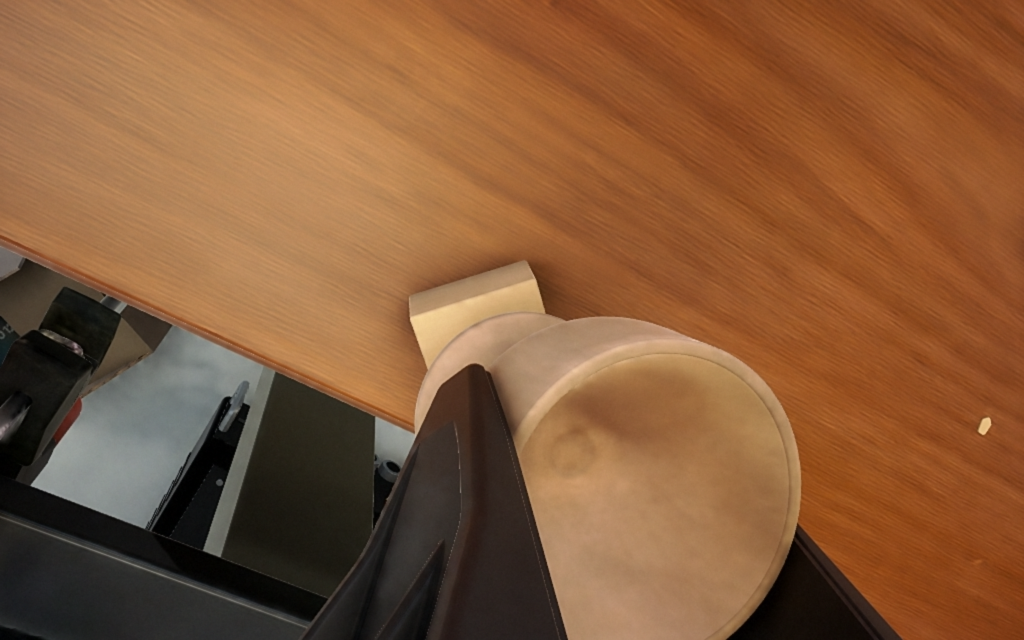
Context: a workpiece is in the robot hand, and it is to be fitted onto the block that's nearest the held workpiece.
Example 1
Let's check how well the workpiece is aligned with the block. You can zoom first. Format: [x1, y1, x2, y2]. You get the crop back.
[270, 30, 880, 640]
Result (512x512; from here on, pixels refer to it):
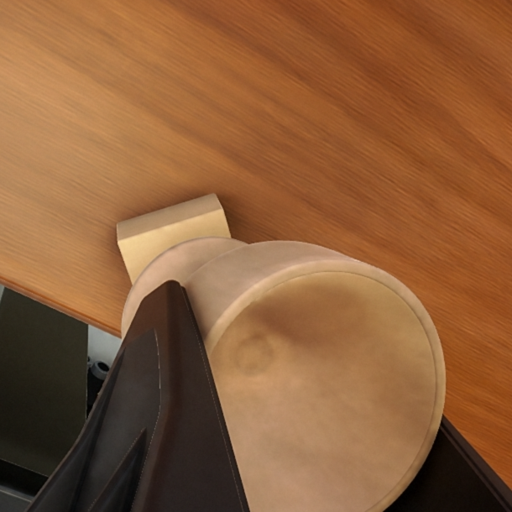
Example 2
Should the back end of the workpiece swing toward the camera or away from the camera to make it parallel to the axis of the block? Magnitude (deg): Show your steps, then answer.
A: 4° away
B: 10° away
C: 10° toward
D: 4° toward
Leading end at (206, 322)
50 mm back along its center line: (302, 391)
If it were straight, that would be at (247, 460)
The difference has a component of 42.1 px toward the camera
At about 4.89 px/mm, that's 42.1 / 4.89 = 8.6 mm
Its back end leans asin(8.6 / 50) = 10° that way, so its leading end points away from the camera
Final answer: B
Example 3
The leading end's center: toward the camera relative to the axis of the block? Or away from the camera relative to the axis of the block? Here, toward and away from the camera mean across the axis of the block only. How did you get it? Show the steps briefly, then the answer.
Leading end at (206, 322), block at (185, 272)
Gap along the axis ≈ 25.5 mm
Pushed straight on, it lands at (193, 278)
Its miss has a component of 8.2 px away from the camera
Scale that way ≈ 3.38 px/mm
Offset = 8.2 / 3.38 = 2.4 mm
Final answer: Away
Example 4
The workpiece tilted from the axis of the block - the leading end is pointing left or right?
Left
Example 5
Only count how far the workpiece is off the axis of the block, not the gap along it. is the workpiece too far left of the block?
no
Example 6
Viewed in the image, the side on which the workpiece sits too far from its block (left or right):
Right
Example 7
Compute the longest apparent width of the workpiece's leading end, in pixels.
177
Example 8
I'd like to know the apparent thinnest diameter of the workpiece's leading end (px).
161
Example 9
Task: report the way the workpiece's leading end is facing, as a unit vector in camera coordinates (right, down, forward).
[-0.32, -0.12, 0.94]
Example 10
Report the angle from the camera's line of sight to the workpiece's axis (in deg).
23
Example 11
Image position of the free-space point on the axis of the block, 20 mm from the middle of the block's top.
(194, 305)
